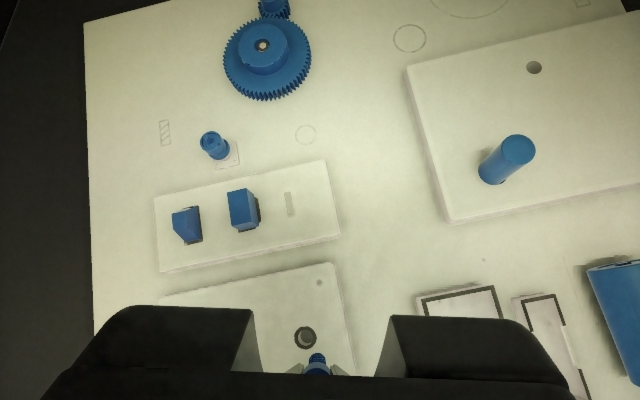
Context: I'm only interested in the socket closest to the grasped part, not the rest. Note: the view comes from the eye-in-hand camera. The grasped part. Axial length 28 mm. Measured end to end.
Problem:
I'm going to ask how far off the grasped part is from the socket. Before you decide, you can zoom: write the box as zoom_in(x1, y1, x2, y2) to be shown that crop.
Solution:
zoom_in(270, 300, 370, 400)
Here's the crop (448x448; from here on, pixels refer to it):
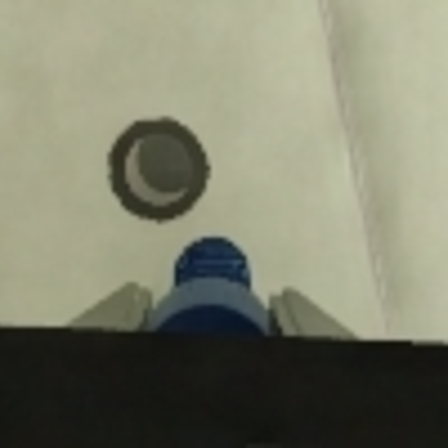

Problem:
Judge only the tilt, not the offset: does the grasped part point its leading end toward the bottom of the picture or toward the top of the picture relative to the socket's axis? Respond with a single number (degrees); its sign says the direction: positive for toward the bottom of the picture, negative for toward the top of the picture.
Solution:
-7

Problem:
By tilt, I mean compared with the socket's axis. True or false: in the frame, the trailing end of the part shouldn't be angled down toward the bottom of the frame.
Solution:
True

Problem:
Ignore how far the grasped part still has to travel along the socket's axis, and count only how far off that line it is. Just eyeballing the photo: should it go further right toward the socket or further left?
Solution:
It should go further left.

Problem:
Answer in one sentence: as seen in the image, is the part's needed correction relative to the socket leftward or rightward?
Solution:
Its needed correction is leftward.

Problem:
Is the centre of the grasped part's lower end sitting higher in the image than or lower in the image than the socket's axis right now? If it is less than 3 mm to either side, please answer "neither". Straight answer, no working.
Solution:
lower

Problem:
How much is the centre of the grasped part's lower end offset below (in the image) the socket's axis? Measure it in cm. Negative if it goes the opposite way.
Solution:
0.64

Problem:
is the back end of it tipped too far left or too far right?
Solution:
right

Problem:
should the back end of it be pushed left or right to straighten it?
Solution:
left
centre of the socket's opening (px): (158, 169)
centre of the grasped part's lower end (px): (212, 274)
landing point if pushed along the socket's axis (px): (240, 224)
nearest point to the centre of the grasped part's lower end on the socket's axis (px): (116, 209)
